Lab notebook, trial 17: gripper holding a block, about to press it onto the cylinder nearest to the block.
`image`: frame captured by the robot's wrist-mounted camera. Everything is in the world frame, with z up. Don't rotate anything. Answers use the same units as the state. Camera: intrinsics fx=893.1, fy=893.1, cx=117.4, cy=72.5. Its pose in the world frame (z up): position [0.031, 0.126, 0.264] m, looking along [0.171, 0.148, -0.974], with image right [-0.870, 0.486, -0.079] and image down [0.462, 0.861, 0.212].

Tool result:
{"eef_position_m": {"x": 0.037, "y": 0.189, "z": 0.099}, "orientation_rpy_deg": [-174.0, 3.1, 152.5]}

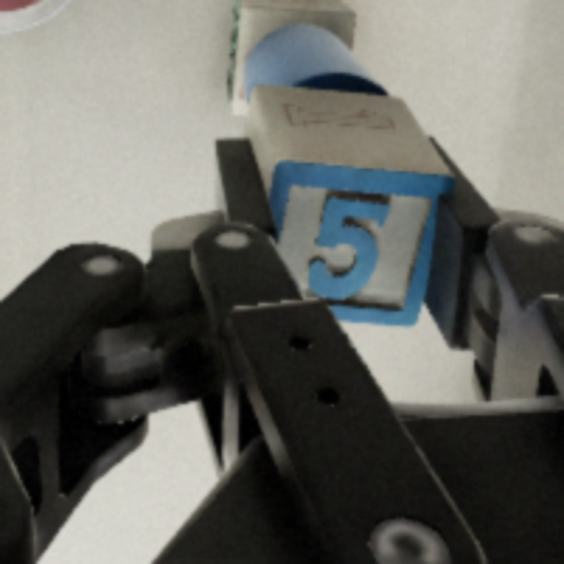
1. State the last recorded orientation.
[-174.0, 3.1, 152.5]
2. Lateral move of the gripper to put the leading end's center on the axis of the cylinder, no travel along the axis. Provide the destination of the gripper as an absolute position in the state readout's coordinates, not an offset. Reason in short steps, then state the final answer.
Now at {"x": 0.037, "y": 0.189, "z": 0.099}
Move by {"x": -0.005, "y": 0.001, "z": 0.000}
x: 0.037 - 0.005 = 0.032
y: 0.189 + 0.001 = 0.190
z: 0.099 + 0.000 = 0.099
Answer: {"x": 0.032, "y": 0.190, "z": 0.099}
